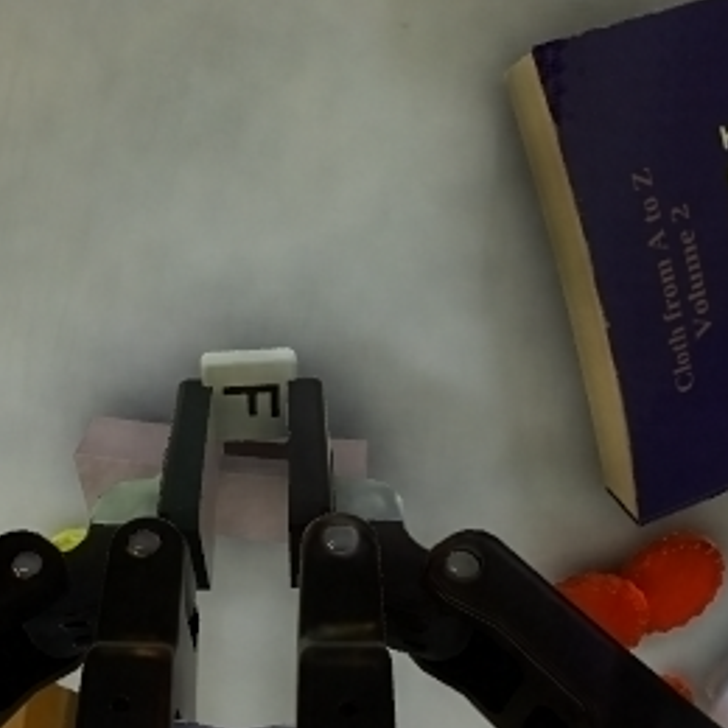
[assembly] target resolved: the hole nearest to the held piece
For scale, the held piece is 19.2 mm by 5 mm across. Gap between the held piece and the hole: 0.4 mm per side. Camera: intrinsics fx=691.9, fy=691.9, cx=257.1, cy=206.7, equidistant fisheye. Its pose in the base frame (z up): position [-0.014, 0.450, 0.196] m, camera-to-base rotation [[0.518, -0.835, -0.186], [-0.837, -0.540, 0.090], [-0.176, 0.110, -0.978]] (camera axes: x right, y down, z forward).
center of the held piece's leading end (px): [251, 436]
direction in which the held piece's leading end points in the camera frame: [0.03, 0.97, 0.23]
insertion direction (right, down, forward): [0.03, 0.93, 0.37]
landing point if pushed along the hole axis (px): [253, 467]

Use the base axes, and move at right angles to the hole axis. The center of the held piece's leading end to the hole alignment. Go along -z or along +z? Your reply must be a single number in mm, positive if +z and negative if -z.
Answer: -6

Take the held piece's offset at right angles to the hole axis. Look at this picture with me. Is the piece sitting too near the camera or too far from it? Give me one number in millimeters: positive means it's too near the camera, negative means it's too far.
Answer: +6 mm

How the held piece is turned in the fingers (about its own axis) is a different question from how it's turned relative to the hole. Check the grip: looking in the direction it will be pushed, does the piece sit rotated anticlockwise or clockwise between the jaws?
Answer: It sits rotated anticlockwise between the jaws.

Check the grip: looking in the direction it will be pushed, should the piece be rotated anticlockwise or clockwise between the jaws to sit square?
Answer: It should be rotated clockwise between the jaws.

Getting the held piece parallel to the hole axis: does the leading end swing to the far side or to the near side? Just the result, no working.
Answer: far side

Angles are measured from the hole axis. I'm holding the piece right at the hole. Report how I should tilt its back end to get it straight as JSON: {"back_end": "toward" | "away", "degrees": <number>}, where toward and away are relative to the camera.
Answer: {"back_end": "toward", "degrees": 8}

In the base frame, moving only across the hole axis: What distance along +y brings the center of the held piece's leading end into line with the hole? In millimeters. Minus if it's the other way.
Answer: 0

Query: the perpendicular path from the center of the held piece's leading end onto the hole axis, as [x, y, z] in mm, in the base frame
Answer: [2.0, -0.2, -6.0]

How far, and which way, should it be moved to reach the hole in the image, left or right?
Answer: 2 mm right

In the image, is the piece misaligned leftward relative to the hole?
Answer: Yes

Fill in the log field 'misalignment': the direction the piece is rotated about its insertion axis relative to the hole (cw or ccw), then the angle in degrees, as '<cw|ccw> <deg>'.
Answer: ccw 14

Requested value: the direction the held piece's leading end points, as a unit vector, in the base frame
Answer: [-0.84, -0.53, -0.13]
